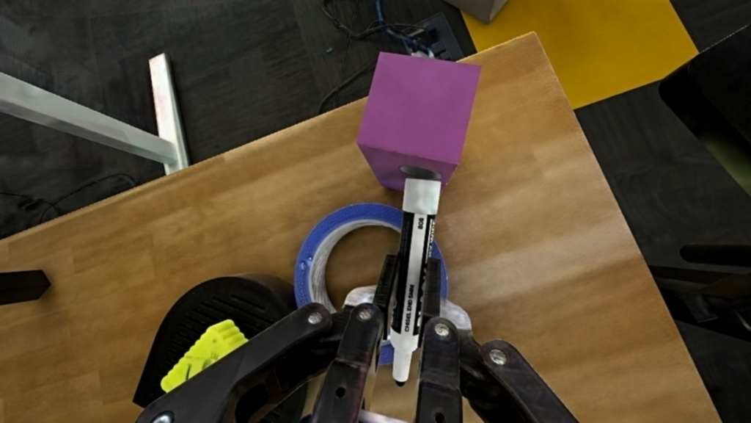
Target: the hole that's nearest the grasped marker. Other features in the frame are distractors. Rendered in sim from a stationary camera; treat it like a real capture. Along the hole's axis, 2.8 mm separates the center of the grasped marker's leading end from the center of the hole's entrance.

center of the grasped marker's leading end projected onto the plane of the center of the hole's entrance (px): x=424, y=174
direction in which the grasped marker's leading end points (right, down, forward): [0.10, -0.99, -0.12]
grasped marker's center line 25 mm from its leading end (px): x=417, y=227
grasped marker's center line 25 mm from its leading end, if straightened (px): x=411, y=226
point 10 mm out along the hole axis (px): x=414, y=191
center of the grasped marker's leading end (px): x=423, y=179

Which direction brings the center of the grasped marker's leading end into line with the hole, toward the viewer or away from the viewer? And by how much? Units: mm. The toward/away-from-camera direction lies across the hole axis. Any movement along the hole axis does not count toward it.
toward, 1.7 mm

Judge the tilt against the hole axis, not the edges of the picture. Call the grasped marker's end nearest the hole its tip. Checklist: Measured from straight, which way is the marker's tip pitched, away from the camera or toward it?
The tip is pitched 12° toward the camera.

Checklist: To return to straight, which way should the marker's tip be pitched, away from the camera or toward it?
The tip should be pitched 12° away from the camera.
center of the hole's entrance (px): x=419, y=172
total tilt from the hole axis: 14°
